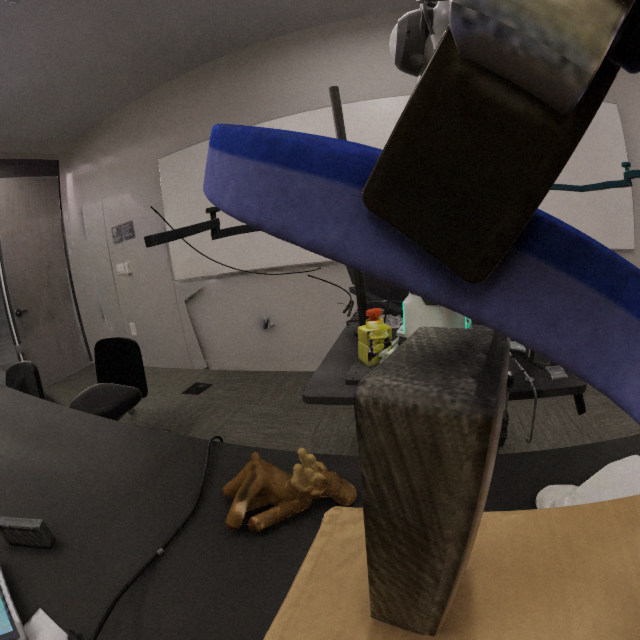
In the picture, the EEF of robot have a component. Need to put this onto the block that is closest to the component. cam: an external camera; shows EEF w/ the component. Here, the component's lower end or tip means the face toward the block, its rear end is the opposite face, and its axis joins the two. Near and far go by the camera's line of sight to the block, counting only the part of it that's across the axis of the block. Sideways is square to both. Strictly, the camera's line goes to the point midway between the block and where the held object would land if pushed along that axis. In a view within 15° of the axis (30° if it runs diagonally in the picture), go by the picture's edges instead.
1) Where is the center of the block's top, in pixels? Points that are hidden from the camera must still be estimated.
[447, 351]

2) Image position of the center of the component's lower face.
[444, 256]

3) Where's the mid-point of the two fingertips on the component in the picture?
[441, 239]

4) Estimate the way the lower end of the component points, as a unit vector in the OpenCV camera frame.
[-0.22, 0.82, 0.53]

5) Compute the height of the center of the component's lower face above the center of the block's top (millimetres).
25

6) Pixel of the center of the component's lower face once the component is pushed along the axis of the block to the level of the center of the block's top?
[447, 348]

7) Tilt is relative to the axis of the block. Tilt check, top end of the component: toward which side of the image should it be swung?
Left

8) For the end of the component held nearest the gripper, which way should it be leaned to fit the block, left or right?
left

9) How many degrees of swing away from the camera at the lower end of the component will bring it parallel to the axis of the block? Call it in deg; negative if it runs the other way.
-10.2

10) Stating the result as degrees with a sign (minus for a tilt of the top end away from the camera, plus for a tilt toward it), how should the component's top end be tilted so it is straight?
-10.2°

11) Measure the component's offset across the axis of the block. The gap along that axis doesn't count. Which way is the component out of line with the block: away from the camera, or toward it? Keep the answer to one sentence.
It is out of line away from the camera.
